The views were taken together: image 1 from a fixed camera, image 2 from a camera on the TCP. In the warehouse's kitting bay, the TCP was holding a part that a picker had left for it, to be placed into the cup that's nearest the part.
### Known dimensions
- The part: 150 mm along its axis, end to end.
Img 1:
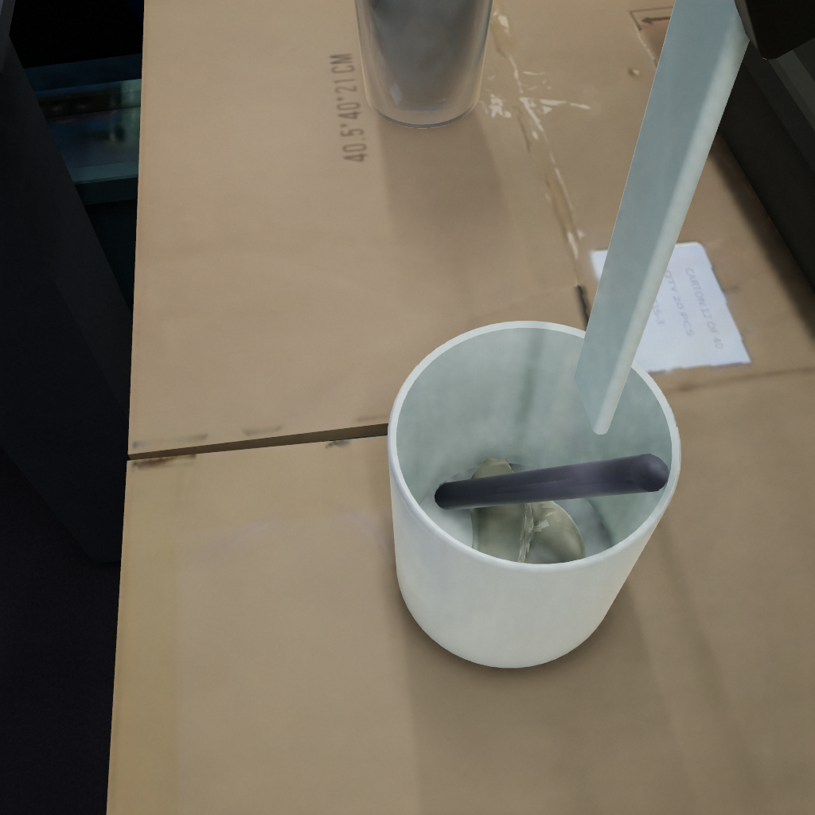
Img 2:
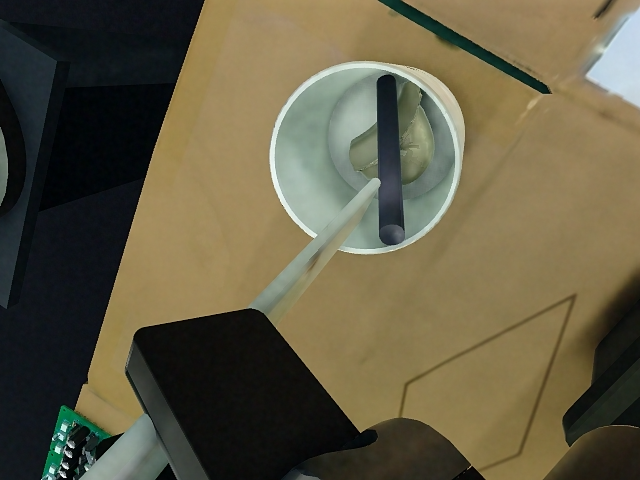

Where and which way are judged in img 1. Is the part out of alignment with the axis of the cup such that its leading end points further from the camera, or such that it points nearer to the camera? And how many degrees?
further, 1 degree
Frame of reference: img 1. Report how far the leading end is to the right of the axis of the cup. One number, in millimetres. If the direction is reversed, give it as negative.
12.8
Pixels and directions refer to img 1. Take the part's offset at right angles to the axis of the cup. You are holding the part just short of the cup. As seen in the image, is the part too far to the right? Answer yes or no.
Yes
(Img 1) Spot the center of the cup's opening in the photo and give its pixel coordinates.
(532, 433)
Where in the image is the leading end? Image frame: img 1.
(590, 403)
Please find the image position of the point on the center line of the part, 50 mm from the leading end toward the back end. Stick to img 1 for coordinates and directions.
(629, 273)
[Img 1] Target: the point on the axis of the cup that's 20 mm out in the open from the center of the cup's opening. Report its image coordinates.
(541, 393)
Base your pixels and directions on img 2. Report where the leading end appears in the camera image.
(365, 201)
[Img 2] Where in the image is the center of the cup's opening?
(359, 163)
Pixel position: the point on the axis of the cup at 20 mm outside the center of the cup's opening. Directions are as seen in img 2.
(347, 173)
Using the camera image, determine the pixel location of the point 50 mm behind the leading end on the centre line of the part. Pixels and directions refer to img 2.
(326, 245)
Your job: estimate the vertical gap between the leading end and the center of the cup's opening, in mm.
21.2 mm
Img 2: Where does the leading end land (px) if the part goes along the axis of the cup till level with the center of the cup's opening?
(376, 188)
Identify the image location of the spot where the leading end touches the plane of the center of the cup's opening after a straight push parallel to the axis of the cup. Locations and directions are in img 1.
(577, 445)
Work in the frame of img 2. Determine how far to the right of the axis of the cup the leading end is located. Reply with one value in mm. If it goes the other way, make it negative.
7.7
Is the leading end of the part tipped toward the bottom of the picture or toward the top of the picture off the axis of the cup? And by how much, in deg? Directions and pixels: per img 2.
0 degrees
